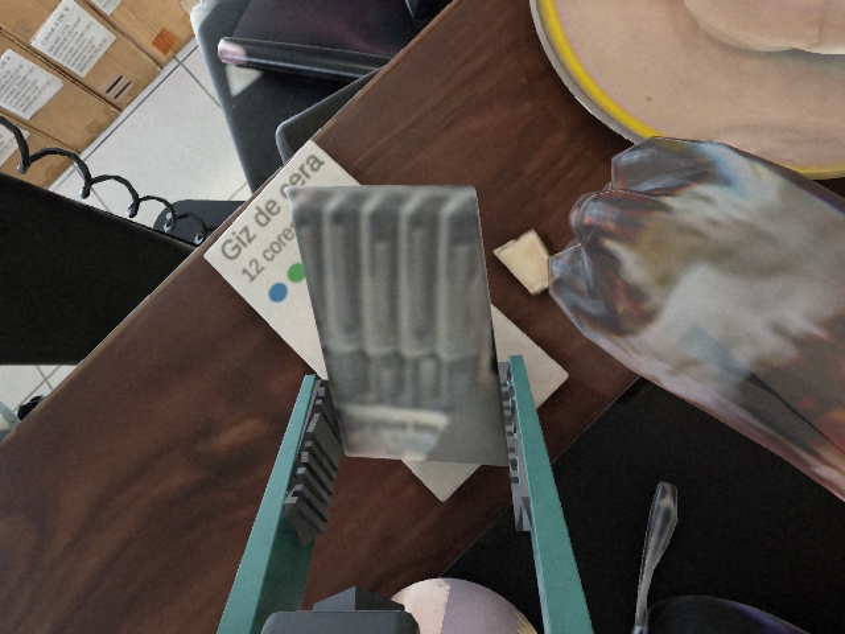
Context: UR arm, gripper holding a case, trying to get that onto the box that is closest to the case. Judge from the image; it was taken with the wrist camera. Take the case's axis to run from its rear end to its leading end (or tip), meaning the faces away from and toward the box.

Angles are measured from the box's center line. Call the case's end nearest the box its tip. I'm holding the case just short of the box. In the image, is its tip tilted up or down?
Up

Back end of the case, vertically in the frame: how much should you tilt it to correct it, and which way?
23°, up

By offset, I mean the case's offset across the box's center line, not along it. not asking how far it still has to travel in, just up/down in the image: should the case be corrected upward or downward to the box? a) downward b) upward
b

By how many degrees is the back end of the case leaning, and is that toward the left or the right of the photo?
2°, toward the right.

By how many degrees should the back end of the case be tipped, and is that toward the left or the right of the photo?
2°, toward the left.

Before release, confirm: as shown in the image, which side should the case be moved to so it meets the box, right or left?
Left

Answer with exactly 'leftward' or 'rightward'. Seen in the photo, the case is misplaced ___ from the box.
rightward
